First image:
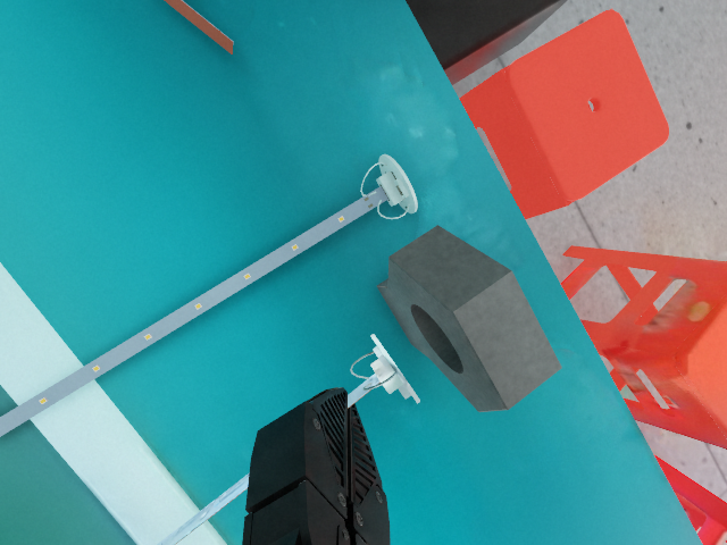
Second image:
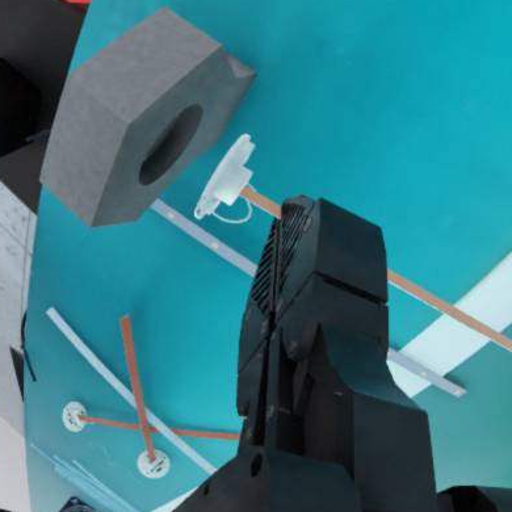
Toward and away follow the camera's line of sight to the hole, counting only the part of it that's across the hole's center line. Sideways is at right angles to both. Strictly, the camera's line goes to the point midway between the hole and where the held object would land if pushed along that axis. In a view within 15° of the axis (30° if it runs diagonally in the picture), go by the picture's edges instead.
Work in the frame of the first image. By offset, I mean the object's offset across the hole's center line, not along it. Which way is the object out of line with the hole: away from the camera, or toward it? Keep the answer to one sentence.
It is out of line away from the camera.
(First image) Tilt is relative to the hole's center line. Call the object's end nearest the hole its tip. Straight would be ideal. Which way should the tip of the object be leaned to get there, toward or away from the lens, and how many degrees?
Away from the lens, 5.6°
